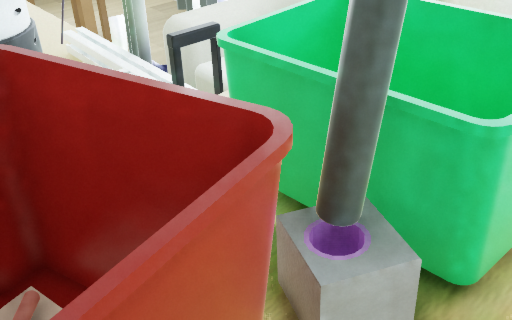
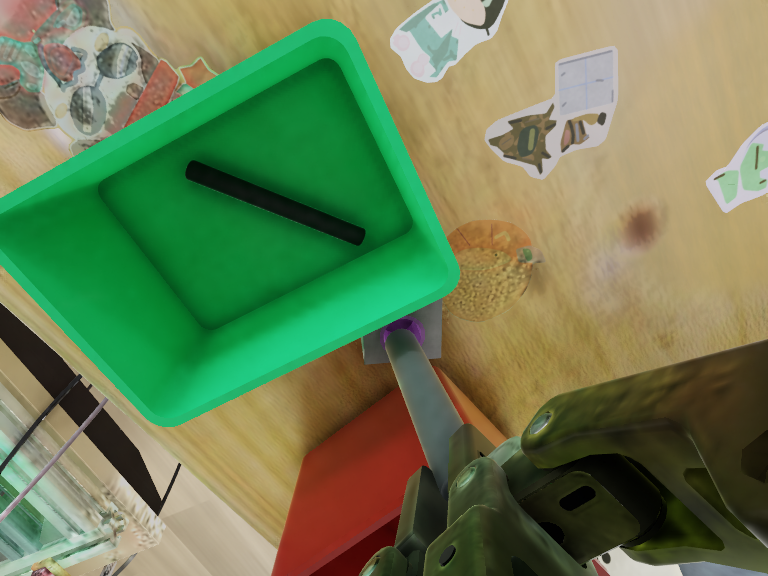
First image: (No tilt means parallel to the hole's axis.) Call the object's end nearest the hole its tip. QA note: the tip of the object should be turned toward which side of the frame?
Right
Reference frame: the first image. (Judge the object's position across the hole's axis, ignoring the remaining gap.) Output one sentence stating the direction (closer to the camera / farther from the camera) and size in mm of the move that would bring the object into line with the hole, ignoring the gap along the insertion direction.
Move it 2.6 mm closer to the camera.
